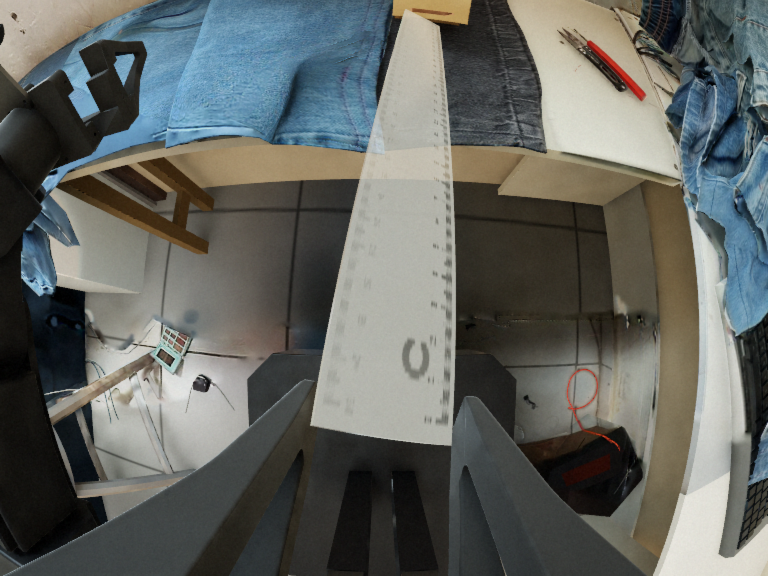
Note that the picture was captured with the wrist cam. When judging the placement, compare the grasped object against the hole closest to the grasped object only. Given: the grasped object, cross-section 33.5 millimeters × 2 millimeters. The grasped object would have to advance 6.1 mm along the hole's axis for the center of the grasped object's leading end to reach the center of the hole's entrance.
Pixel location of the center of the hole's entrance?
[432, 12]

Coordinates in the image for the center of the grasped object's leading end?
[422, 18]

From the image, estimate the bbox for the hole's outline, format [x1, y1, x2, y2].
[412, 8, 452, 15]

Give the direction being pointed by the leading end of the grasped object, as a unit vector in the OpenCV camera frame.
[0.10, -0.86, 0.51]

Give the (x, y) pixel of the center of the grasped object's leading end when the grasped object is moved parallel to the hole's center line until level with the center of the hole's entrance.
[421, 17]

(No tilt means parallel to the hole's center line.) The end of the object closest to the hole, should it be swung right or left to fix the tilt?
It should be swung left.

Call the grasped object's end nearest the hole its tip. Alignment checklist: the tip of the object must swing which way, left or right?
left

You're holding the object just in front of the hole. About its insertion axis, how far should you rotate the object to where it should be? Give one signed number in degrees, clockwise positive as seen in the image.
-23°

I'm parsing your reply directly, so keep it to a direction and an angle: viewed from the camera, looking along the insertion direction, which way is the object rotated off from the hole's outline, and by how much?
clockwise 23°

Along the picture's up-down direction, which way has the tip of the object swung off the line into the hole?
Upward

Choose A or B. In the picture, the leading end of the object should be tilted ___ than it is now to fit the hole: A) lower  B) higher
A

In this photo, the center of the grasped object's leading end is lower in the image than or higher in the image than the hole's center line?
lower

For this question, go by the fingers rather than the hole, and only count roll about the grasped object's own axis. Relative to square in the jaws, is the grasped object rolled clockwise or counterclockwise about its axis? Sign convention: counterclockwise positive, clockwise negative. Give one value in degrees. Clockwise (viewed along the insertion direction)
-24
